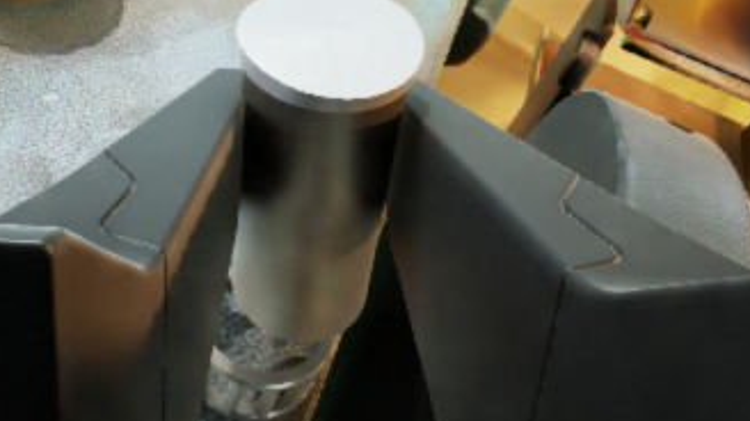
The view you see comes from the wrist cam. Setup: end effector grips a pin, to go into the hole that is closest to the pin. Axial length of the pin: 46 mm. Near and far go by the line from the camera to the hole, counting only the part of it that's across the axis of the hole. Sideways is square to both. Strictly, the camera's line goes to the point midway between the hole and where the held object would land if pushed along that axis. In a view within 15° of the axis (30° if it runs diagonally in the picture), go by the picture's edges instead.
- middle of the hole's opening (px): (263, 302)
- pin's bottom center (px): (298, 282)
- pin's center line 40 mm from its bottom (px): (324, 71)
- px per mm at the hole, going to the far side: 6.1
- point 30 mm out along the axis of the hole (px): (308, 193)
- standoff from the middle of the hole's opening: 7.5 mm
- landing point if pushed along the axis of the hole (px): (287, 305)
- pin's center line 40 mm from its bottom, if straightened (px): (377, 113)

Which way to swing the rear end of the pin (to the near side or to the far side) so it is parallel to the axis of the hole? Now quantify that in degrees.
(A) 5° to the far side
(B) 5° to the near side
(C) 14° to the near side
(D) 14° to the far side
B

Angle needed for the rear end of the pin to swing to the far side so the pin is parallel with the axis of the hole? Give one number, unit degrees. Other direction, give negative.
-5

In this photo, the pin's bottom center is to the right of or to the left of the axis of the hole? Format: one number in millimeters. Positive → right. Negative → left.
3.6

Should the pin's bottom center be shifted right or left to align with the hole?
left

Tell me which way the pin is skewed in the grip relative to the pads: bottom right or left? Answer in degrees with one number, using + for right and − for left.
0

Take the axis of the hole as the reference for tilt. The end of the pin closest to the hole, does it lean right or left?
It leans right.

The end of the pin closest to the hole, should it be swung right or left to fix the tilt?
It should be swung left.
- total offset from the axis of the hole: 3.9 mm
